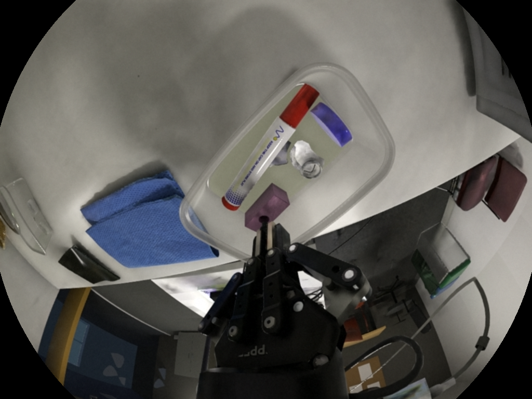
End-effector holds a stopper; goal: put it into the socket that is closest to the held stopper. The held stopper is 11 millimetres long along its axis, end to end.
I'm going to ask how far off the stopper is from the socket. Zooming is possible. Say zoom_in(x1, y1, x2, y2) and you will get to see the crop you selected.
zoom_in(220, 180, 320, 280)
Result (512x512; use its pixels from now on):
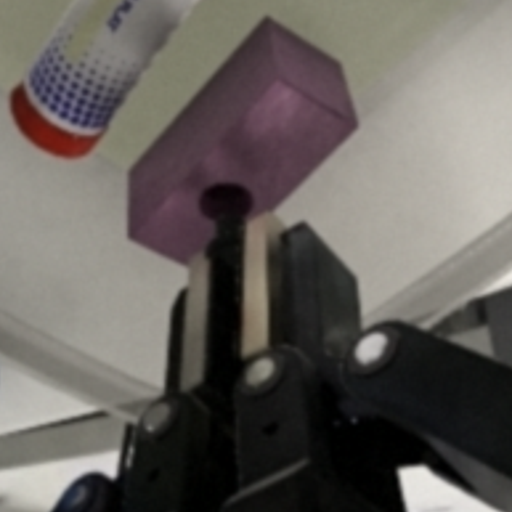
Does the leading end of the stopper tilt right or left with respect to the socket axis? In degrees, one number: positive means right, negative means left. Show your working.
Leading end at (229, 224)
10 mm back along its center line: (234, 259)
If it were straight, that would be at (233, 261)
The difference has a component of 1.0 px right
At about 5.56 px/mm, that's 1.0 / 5.56 = 0.2 mm
Its tail end leans asin(0.2 / 10) = 1° that way, so its leading end points left
So: -1
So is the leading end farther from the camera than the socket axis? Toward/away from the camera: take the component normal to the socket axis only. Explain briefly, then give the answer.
Leading end at (229, 224), socket at (225, 203)
Gap along the axis ≈ 9.8 mm
Pushed straight in, it lands at (226, 189)
Its miss has a component of 13.4 px closer to the camera
Scale that way ≈ 3.79 px/mm
Offset = 13.4 / 3.79 = 3.5 mm
So: No
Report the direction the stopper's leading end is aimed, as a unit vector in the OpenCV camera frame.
[-0.09, -0.54, 0.84]
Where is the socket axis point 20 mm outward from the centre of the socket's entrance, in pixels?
(233, 276)
